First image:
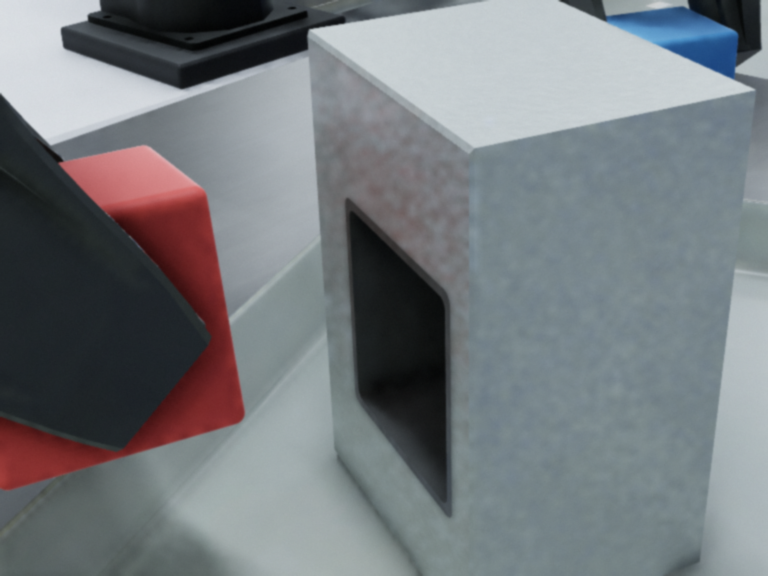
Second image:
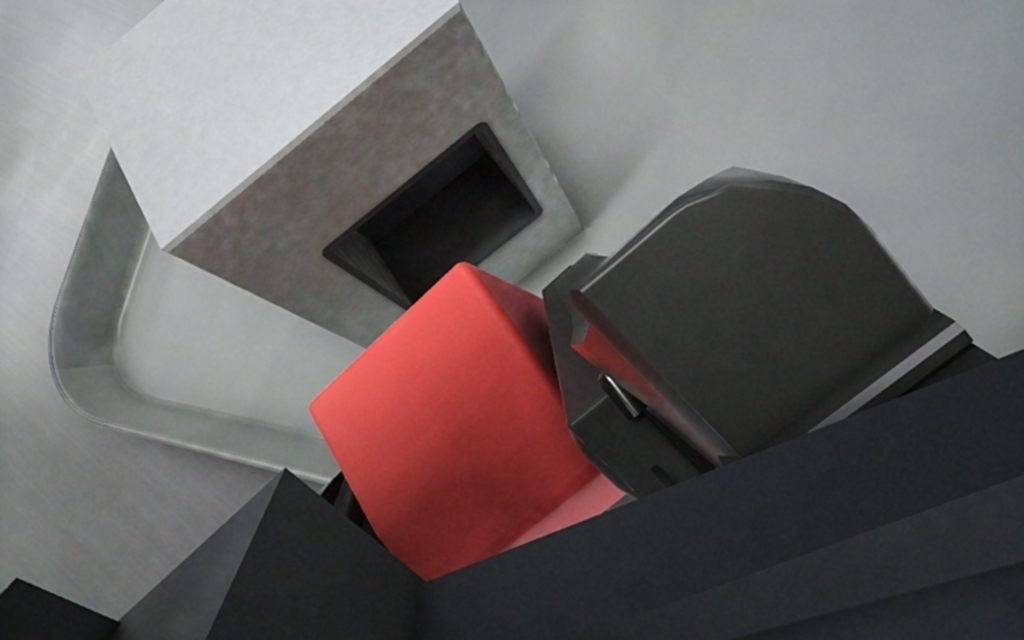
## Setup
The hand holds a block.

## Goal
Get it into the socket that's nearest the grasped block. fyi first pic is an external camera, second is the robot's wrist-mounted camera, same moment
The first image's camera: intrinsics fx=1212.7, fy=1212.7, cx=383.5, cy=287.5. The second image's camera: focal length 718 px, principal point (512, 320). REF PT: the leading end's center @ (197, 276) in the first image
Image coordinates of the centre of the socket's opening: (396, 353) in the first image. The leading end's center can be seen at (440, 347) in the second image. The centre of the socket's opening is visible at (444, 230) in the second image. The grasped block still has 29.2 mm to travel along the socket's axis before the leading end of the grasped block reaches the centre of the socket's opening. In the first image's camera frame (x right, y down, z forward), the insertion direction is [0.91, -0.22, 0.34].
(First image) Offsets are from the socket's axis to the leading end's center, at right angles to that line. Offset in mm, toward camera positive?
-1.3 mm

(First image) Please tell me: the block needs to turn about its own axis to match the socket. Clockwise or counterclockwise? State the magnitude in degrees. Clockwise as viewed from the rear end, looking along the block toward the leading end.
Clockwise, 9°

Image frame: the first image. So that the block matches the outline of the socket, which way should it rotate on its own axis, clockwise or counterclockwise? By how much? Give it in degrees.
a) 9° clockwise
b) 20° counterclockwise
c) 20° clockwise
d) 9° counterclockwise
a

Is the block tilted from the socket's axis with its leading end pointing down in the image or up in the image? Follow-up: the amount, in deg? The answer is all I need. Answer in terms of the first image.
Up, 1°

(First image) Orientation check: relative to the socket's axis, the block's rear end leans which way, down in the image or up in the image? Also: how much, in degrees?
Down, 1°

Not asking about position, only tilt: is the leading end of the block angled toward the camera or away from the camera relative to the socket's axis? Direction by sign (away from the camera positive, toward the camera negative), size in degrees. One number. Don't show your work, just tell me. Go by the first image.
0

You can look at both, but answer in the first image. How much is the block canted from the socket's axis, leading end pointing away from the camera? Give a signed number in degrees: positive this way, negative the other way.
0
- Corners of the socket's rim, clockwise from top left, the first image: (348, 207), (444, 300), (447, 507), (358, 395)
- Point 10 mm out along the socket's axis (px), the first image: (341, 368)
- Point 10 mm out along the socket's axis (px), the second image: (468, 263)
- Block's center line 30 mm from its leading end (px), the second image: (534, 489)
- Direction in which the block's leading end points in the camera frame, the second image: [-0.54, -0.74, 0.39]
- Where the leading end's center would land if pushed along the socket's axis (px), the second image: (365, 234)
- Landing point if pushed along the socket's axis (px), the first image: (365, 238)
